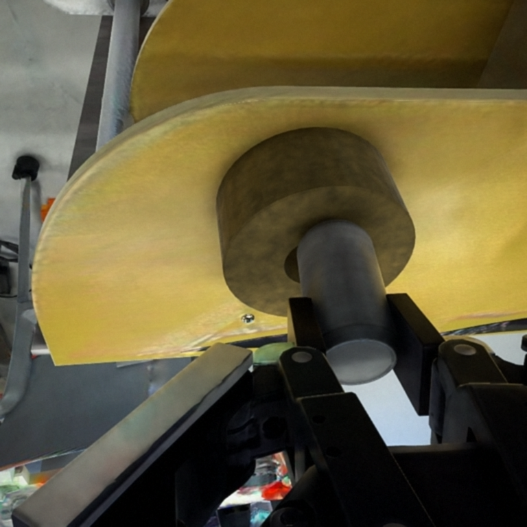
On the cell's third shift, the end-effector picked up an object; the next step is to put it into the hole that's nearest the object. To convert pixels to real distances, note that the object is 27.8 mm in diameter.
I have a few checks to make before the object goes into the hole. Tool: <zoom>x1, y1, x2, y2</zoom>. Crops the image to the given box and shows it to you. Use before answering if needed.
<zoom>160, 110, 440, 390</zoom>
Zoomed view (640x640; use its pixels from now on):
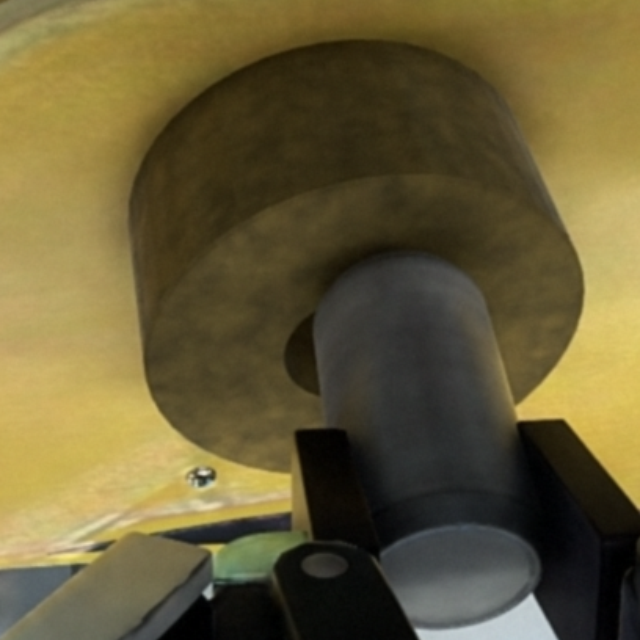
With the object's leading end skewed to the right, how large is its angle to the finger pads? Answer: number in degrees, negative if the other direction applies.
0
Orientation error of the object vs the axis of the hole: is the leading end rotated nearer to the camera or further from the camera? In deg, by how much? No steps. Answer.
Further, 7°
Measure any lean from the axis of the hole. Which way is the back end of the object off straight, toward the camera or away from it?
Toward the camera, by 7°.
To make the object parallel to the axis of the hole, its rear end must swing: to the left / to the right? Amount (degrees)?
Right, 4°
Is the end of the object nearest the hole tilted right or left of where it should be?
right
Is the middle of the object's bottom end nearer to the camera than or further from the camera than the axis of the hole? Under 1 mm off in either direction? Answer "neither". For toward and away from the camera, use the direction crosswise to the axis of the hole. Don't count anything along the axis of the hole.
Nearer
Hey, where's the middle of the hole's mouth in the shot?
(365, 347)
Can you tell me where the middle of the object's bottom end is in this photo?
(396, 307)
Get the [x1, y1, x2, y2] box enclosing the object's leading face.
[319, 247, 472, 361]
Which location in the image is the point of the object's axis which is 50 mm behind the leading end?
(446, 556)
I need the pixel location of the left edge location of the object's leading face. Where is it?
(322, 324)
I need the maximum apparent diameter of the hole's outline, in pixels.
167 px
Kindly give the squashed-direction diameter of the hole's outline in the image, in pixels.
105 px
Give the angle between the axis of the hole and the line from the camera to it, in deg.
51°
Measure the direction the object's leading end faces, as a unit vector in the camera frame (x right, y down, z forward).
[-0.04, -0.69, 0.72]
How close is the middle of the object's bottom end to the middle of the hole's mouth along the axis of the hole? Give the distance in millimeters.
2.9 mm
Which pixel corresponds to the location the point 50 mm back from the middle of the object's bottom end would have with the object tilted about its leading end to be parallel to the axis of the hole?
(477, 573)
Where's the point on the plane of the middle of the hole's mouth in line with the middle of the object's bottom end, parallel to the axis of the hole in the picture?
(392, 294)
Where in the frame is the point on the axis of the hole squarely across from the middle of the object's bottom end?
(369, 360)
